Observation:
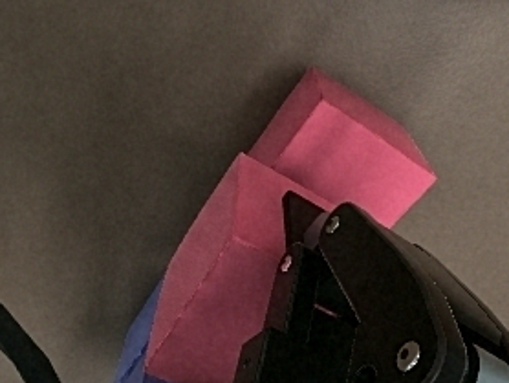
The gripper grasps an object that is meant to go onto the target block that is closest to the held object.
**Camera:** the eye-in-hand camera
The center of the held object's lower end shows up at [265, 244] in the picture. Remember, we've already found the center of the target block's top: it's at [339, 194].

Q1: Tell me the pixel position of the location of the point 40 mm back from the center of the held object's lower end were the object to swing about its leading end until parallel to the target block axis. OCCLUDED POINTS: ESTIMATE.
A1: [265, 312]

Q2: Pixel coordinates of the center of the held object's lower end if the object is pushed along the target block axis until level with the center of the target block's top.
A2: [265, 223]

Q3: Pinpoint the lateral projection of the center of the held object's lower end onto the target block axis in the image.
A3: [344, 214]

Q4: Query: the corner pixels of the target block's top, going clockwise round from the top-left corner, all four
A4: [322, 96], [439, 179], [352, 274], [238, 212]

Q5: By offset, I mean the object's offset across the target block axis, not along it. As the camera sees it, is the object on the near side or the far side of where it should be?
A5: the far side

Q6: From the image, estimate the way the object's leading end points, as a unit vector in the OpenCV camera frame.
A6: [-0.01, -0.64, 0.77]

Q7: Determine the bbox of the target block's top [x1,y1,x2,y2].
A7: [238, 96, 439, 274]

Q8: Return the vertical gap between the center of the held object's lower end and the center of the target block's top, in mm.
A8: 16 mm

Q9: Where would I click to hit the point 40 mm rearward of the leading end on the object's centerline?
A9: [263, 312]

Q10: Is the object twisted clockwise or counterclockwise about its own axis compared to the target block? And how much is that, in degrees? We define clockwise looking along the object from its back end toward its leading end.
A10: counterclockwise, 1°

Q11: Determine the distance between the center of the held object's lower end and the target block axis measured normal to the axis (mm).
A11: 34 mm
